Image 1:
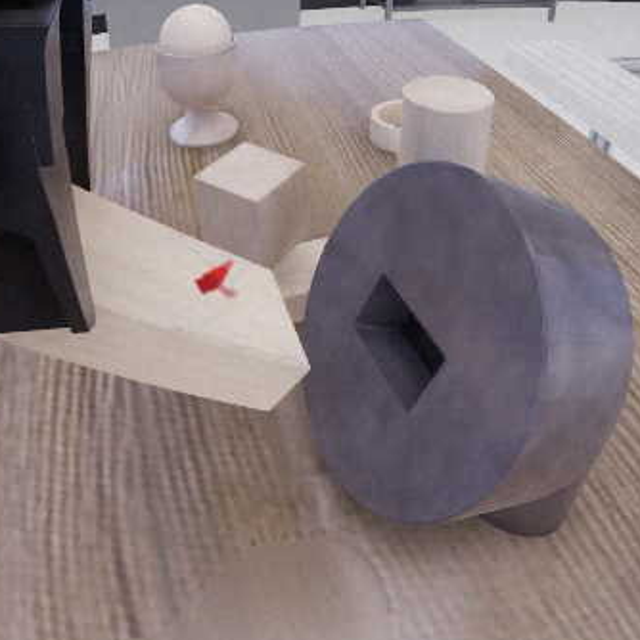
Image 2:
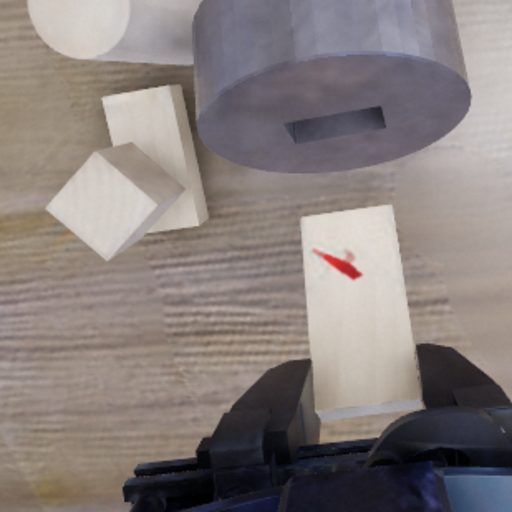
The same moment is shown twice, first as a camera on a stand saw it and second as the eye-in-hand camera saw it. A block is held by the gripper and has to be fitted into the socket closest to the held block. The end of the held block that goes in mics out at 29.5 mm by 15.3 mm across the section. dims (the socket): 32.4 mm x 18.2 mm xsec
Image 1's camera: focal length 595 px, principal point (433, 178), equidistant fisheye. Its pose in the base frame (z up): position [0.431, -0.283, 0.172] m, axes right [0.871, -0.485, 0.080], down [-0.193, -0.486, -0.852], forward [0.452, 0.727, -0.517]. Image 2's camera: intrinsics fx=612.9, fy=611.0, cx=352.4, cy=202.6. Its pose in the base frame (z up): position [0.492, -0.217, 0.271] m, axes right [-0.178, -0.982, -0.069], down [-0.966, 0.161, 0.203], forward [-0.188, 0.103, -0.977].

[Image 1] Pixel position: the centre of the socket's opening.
(394, 340)
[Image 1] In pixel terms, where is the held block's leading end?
(271, 338)
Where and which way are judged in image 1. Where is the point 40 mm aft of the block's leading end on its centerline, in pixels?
(102, 283)
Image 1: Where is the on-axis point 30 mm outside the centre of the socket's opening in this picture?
(287, 330)
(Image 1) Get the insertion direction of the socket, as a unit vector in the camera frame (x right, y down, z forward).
[0.73, 0.23, 0.64]
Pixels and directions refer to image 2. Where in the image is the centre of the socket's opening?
(336, 125)
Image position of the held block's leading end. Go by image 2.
(347, 220)
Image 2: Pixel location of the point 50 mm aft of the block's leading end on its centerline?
(366, 373)
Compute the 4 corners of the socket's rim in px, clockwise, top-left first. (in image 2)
(282, 123), (381, 105), (386, 128), (296, 144)
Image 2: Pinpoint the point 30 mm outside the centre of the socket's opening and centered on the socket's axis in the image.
(347, 210)
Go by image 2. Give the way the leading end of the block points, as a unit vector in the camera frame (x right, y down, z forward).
[-0.11, -0.87, 0.49]
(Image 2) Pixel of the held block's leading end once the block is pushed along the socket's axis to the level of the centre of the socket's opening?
(336, 129)
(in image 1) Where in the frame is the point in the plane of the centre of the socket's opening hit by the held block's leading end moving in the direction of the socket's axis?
(388, 348)
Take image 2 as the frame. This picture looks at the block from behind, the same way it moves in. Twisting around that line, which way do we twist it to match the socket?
Counterclockwise.
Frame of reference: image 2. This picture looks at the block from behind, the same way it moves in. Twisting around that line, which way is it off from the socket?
Clockwise.
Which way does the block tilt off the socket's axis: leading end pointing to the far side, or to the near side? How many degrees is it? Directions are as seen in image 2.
Far side, 12°
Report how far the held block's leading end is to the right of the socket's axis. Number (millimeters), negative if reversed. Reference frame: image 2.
0
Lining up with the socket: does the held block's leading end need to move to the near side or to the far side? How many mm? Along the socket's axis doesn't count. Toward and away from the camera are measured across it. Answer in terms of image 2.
Near side, 3 mm
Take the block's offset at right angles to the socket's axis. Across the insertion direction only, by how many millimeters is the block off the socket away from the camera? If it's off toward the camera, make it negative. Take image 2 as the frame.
+3 mm
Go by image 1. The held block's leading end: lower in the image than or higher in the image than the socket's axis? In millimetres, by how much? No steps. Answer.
Lower, 2 mm
